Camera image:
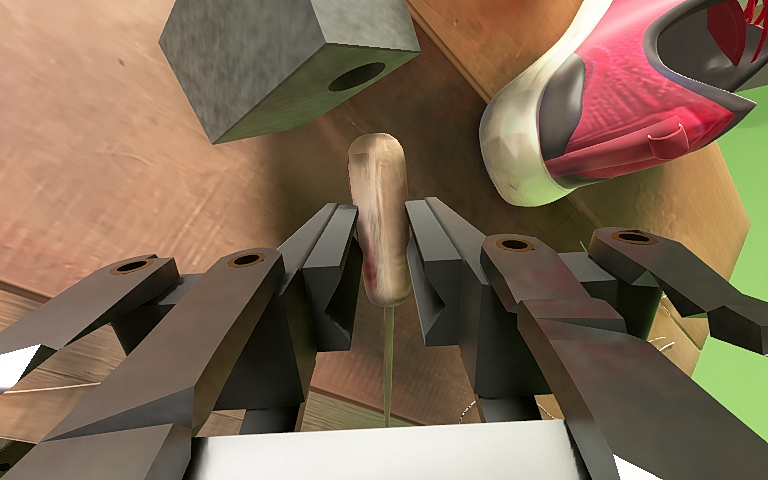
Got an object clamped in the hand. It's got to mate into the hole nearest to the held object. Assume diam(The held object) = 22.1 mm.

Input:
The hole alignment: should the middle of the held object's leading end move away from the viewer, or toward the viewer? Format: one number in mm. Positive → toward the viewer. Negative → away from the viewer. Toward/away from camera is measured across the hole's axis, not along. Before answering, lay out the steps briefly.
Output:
Leading end at (373, 133), hole at (356, 77)
Gap along the axis ≈ 22.6 mm
Pushed straight in, it lands at (349, 67)
Its miss has a component of 12.3 px toward the viewer
Scale that way ≈ 0.8 px/mm
Offset = 12.3 / 0.8 = 15.4 mm
=> -15.4
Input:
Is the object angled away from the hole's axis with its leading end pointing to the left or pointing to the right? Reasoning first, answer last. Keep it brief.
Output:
Leading end at (373, 133)
50 mm back along its center line: (385, 260)
If it were straight, that would be at (417, 255)
The difference has a component of 31.5 px to the left
At about 2.4 px/mm, that's 31.5 / 2.4 = 13.1 mm
Its rear end leans asin(13.1 / 50) = 15° that way, so its leading end points to the right
=> Right
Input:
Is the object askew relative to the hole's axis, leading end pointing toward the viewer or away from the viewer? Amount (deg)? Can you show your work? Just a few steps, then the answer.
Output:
If it were straight, the object would be seen about 86° from end-on
It's seen about 88° from end-on
Its rear end leans 88 - 86 = 2° away from the viewer, so its leading end points toward the viewer
=> Toward, 2°
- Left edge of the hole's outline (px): (328, 89)
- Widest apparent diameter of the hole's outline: 62 px
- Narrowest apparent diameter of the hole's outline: 17 px
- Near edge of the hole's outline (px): (353, 68)
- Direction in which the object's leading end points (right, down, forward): [-0.09, -0.94, -0.33]
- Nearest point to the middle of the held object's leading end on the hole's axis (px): (377, 135)
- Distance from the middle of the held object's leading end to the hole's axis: 15.3 mm
